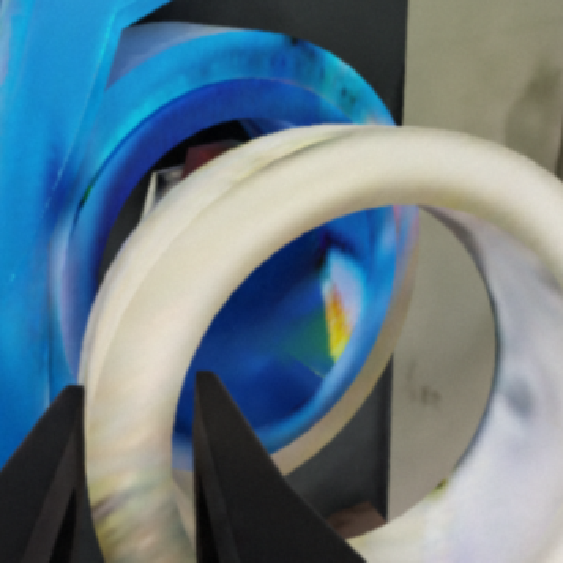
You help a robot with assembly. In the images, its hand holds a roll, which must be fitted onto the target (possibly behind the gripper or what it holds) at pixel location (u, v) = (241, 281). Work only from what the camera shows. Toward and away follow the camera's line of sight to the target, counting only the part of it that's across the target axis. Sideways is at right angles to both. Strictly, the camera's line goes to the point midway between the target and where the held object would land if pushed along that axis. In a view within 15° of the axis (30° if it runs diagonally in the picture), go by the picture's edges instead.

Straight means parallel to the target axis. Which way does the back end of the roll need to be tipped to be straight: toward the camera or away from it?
The back end needs to be tipped away from the camera.

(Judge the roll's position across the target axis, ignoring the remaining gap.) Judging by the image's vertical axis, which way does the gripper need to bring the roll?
Up

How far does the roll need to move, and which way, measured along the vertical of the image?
3.7 mm toward the top

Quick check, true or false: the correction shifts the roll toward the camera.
True

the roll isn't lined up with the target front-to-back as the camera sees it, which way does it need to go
forward, toward the camera
